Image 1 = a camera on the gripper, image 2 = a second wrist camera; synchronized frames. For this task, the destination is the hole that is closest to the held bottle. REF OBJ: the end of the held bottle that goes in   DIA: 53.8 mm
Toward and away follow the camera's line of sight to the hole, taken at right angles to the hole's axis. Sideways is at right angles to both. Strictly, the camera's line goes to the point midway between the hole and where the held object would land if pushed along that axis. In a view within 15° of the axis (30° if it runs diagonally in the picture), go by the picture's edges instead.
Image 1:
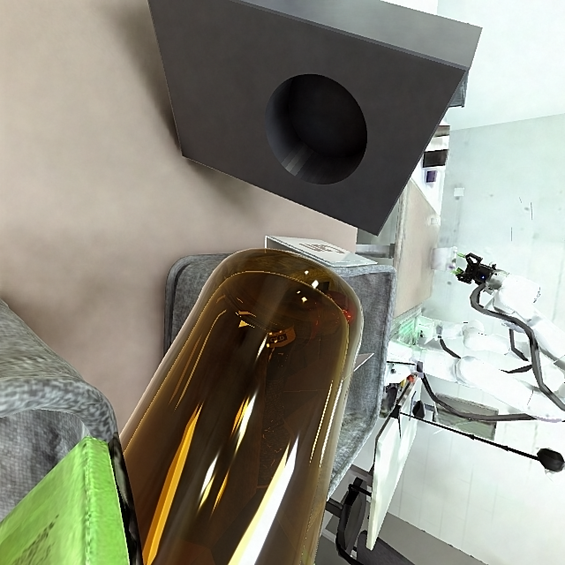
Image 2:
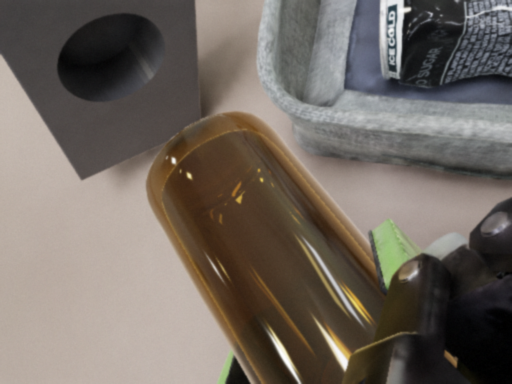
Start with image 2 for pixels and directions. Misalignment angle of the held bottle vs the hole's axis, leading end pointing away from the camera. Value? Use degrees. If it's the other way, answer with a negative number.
7

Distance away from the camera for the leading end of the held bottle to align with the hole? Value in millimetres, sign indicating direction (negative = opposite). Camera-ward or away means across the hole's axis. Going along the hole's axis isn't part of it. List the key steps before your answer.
Image 2: leading end at (205, 159), hole at (114, 61)
Image 1: leading end at (290, 291), hole at (312, 136)
Let g be the gap along the axis, d the offset away from image 2's camera, and s the offset to the right in image 2
s ≈ 10.7 mm
In image 2 it looks 44.0 mm out along the axis: 0.74 g + 0.68 d - 0.02 s = 44.0
In image 1 it looks 27.4 mm across the axis (right is positive): -0.78 d + 0.62 s = 27.4
Solving: g = 84.2 mm, d = -26.6 mm
Answer: 26.6
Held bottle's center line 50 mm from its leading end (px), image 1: (232, 444)
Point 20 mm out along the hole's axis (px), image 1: (296, 157)
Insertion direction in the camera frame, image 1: [0.44, -0.74, 0.51]
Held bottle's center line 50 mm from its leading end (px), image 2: (282, 268)
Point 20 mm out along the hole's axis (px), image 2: (132, 90)
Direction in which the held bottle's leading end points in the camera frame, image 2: [-0.54, -0.72, 0.43]
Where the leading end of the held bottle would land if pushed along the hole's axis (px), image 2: (111, 12)
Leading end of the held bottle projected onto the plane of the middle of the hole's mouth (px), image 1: (362, 164)

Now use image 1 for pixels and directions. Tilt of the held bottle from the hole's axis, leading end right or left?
Left

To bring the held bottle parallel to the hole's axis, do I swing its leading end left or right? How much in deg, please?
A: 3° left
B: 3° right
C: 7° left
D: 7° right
D
